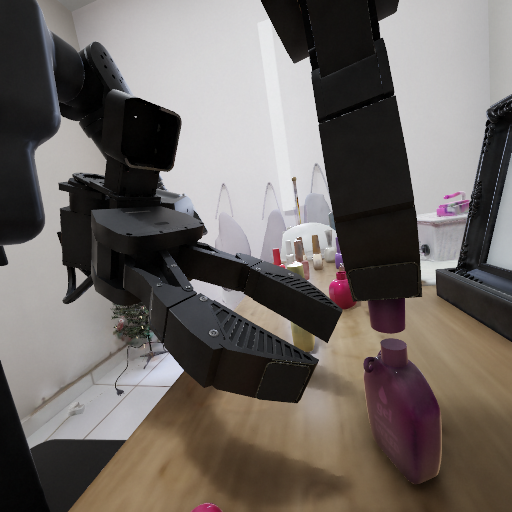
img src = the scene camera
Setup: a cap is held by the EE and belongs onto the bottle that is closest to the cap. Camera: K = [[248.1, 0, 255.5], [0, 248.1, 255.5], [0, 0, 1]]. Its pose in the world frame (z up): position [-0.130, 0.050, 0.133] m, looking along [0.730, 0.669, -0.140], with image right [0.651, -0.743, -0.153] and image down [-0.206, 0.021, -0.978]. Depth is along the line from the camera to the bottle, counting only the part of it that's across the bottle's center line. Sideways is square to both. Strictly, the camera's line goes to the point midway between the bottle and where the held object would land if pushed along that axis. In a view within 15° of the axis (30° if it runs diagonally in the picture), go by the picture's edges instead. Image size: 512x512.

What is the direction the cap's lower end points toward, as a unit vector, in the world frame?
[-0.02, 0.00, -1.00]
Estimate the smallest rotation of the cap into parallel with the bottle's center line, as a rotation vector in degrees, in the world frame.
[0, -1, 0]
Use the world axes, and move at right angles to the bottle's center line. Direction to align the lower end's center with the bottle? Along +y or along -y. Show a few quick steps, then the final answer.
Move right ≈ 1.9 mm, along [0.26, -0.97, 0.00]
Move to the far side ≈ -0.3 mm, along [0.97, 0.26, 0.00]
y: 1.9 × -0.97 + -0.3 × 0.26 = -1.9 mm
So: -y
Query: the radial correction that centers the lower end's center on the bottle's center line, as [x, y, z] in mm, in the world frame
[0.2, -1.9, 0.0]
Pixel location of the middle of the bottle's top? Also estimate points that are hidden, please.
[393, 344]
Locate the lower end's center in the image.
[387, 327]
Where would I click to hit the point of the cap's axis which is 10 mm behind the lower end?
[386, 307]
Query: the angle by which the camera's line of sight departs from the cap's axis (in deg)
66
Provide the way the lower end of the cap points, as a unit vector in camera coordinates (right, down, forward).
[0.14, 0.98, 0.13]
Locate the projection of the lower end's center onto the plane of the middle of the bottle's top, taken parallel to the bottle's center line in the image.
[388, 343]
